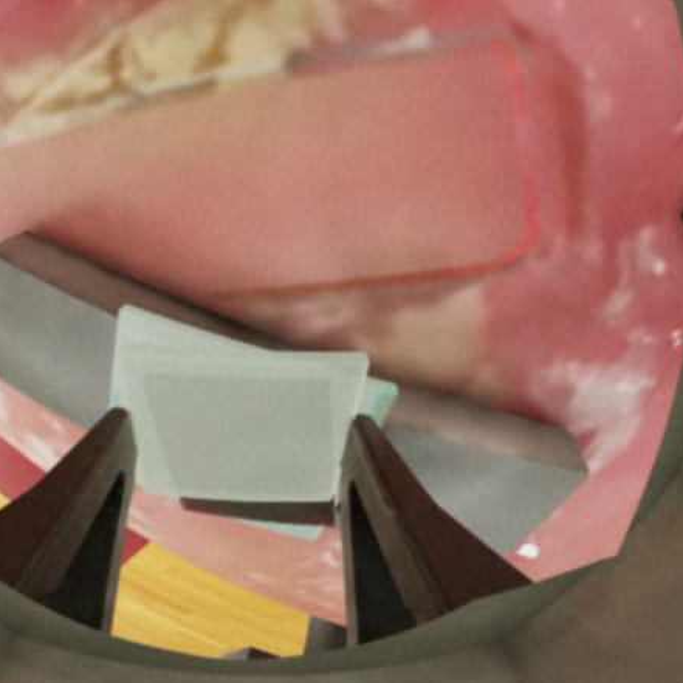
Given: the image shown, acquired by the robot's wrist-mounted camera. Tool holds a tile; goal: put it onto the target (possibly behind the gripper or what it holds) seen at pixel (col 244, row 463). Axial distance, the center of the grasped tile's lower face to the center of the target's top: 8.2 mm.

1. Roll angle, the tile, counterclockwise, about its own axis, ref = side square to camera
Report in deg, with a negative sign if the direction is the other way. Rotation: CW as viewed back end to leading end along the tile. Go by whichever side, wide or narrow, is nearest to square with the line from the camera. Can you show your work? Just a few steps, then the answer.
Across its leading end, its midline runs from [132, 424] to [347, 434]
Square to the camera, that would run from [132, 424] to [346, 435]
So it's rolled about 1° counterclockwise
Answer: 1
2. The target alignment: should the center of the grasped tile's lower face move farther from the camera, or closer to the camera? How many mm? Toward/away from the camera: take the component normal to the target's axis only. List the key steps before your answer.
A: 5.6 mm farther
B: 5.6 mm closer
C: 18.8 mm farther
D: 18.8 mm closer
Leading end at [239, 433], target at [244, 463]
Gap along the axis ≈ 8.2 mm
Pushed straight on, it lands at [247, 412]
Its miss has a component of 48.8 px closer to the camera
Scale that way ≈ 2.6 px/mm
Offset = 48.8 / 2.6 = 18.8 mm
Answer: C
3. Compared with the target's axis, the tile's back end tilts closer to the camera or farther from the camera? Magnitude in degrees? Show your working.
Leading end at [239, 433]
10 mm back along its center line: [237, 465]
If it were straight, that would be at [228, 461]
The difference has a component of 1.7 px farther from the camera
At about 2.9 px/mm, that's 1.7 / 2.9 = 0.6 mm
Its back end leans asin(0.6 / 10) = 3° that way, so its leading end points closer to the camera
Answer: Farther, 3 deg
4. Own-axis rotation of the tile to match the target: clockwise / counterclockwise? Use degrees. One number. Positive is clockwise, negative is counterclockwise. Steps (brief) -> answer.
Across its leading end, its midline runs from [132, 424] to [347, 434]
Matched to the target, that would run from [136, 436] to [348, 422]
So it's rolled about 10° clockwise
Answer: -10
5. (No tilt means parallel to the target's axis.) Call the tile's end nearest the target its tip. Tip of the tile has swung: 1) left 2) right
1
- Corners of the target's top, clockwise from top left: [140, 377], [332, 384], [335, 527], [182, 513]
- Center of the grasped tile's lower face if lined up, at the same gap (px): [237, 484]
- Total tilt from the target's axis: 13 deg
